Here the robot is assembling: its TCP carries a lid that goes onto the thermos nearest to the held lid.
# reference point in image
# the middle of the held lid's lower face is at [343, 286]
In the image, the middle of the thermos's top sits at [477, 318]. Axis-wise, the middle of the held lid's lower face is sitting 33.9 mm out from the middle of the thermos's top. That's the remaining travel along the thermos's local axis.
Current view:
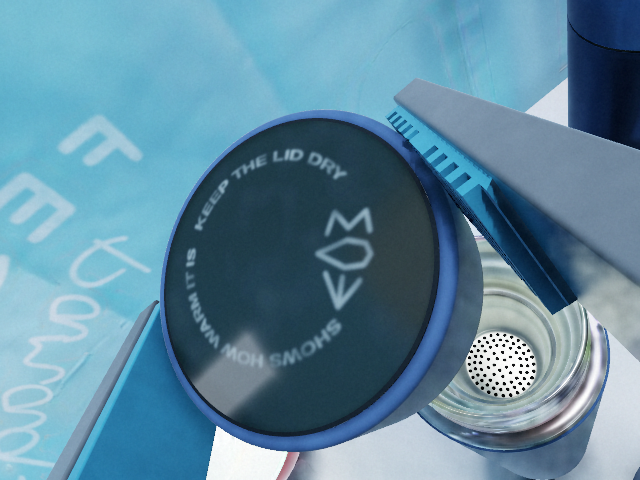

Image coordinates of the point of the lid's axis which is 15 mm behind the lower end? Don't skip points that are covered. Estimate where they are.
[312, 275]
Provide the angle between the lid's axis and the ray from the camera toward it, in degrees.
27
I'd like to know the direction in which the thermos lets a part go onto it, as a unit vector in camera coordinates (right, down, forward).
[0.44, 0.46, 0.77]
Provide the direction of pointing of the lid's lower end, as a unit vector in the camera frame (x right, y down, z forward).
[0.47, 0.23, 0.85]
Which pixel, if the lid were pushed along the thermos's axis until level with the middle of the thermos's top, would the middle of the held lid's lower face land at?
[388, 329]
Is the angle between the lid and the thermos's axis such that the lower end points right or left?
right
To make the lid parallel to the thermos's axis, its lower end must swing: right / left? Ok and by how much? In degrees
3 deg left
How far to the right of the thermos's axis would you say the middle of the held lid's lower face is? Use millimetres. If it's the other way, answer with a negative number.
-25
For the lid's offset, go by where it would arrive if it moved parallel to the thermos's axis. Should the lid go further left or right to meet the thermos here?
right
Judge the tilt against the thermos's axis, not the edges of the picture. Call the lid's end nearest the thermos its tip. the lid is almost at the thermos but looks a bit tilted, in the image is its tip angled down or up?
its tip is angled up.
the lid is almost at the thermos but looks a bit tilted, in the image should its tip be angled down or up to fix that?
its tip should be angled down.
